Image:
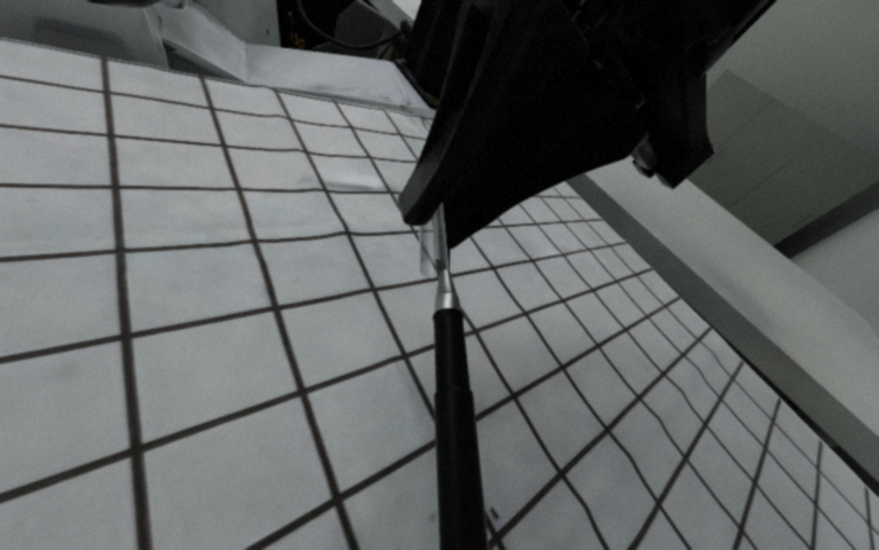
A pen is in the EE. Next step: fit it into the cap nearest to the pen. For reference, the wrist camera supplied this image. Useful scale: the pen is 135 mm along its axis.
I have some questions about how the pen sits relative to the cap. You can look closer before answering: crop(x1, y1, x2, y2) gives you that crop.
crop(360, 190, 550, 380)
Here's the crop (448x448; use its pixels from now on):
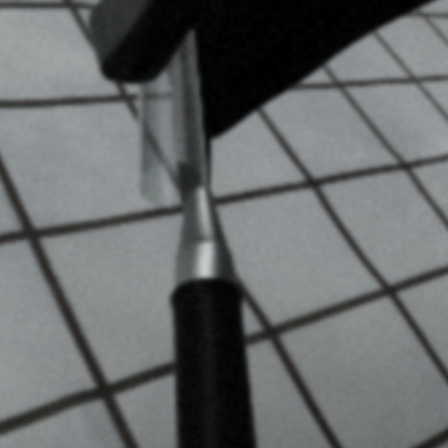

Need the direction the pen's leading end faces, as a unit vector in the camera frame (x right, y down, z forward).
[-0.04, -0.79, 0.62]

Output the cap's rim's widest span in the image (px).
64

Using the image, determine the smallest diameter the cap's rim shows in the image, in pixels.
44

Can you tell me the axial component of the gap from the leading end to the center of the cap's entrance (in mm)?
6.8

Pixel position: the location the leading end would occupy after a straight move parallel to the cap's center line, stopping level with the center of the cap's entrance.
(196, 158)

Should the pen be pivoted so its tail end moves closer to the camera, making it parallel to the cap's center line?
Yes

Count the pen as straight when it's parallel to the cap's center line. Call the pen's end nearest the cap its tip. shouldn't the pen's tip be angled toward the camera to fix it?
no

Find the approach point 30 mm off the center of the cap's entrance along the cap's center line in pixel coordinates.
(182, 375)

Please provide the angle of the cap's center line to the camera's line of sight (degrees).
47

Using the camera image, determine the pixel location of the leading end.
(199, 194)

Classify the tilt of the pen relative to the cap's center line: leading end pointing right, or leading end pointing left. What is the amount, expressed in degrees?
0°

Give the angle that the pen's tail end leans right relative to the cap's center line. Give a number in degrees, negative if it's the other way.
0

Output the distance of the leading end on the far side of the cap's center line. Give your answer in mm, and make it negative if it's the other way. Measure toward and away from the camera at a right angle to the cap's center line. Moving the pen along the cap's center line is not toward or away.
-5.2

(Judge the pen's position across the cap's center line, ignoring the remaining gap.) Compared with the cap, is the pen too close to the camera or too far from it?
Too close

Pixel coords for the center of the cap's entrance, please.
(173, 185)

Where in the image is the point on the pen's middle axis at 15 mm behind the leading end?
(206, 294)

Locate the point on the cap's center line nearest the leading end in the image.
(175, 222)

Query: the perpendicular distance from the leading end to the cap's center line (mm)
6.2
